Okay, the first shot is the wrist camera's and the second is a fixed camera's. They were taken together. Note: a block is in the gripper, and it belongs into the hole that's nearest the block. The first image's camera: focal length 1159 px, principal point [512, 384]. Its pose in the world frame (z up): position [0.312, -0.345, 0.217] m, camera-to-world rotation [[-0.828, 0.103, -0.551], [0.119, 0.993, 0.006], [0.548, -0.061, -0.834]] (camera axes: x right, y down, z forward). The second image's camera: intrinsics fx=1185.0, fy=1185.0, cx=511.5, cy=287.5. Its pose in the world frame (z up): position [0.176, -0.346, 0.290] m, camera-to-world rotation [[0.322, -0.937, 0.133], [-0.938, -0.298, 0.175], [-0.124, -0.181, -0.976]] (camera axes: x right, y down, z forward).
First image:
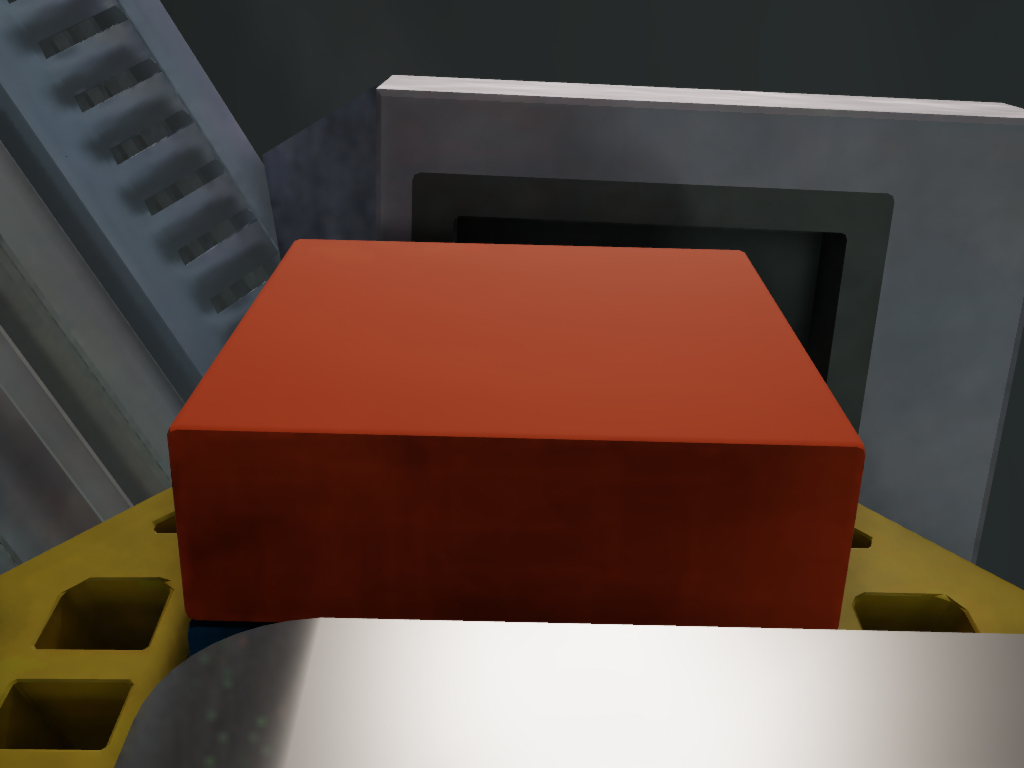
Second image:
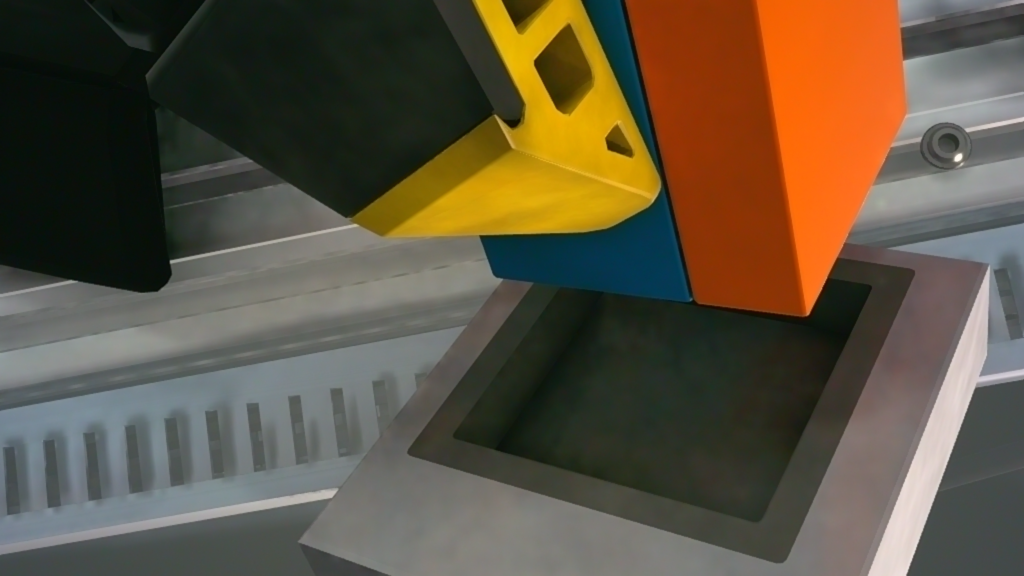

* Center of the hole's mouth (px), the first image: [635, 408]
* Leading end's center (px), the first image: [514, 446]
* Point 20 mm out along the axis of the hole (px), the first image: [649, 460]
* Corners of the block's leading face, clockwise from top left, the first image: [293, 236], [746, 248], [706, 628], [312, 618]
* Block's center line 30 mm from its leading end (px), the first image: [511, 566]
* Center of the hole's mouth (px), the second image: [664, 360]
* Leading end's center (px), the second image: [703, 195]
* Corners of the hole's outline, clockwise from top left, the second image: [594, 239], [873, 285], [759, 523], [450, 437]
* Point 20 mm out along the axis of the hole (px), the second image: [647, 273]
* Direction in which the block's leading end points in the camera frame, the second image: [0.27, 0.77, 0.58]
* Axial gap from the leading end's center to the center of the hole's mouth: 23.2 mm
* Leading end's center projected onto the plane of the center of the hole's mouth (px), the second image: [718, 296]
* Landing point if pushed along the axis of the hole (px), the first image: [514, 386]
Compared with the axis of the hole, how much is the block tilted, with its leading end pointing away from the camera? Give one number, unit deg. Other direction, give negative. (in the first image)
-3.0
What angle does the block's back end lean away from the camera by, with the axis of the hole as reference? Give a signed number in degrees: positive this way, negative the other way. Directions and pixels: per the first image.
+3.0
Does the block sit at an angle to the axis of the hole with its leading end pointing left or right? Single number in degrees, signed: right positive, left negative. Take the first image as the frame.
+0.7
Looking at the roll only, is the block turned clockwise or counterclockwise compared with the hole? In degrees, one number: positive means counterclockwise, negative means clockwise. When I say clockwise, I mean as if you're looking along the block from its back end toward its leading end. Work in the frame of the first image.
+1.2
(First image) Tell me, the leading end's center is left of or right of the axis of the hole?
Left
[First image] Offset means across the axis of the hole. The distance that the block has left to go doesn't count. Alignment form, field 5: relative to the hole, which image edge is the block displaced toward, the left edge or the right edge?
Left edge
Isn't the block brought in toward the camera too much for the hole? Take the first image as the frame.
Yes
